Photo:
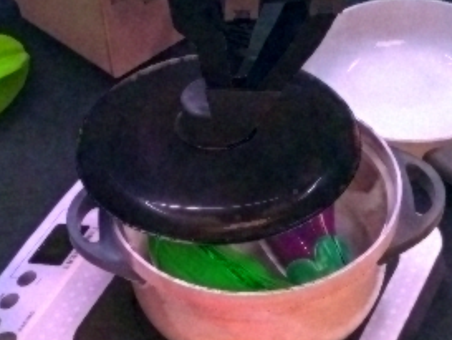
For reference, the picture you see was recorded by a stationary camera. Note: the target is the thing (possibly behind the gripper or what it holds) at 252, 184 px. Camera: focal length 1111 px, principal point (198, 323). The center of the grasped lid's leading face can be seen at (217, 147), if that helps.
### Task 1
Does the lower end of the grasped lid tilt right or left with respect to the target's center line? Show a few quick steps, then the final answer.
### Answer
Lower end at (217, 147)
10 mm back along its center line: (216, 127)
If it were straight, that would be at (216, 127)
The difference has a component of 0.8 px right
At about 2.51 px/mm, that's 0.8 / 2.51 = 0.3 mm
Its top leans asin(0.3 / 10) = 2° that way, so its lower end points left
So: Left
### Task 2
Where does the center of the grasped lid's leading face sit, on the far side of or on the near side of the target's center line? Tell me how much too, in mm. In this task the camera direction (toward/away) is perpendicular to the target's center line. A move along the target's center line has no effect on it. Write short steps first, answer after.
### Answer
Lower end at (217, 147), target at (252, 184)
Gap along the axis ≈ 2.7 mm
Pushed straight on, it lands at (218, 152)
Its miss has a component of 34.7 px to the far side
Scale that way ≈ 1.69 px/mm
Offset = 34.7 / 1.69 = 20.5 mm
So: 20.5 mm to the far side
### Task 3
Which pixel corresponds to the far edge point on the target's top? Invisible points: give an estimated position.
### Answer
(245, 91)
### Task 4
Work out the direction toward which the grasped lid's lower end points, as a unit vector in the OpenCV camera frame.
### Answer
[0.05, 0.66, 0.75]
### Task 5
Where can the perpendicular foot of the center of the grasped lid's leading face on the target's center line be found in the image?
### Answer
(252, 179)
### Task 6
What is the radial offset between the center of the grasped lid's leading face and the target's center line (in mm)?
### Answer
24.4
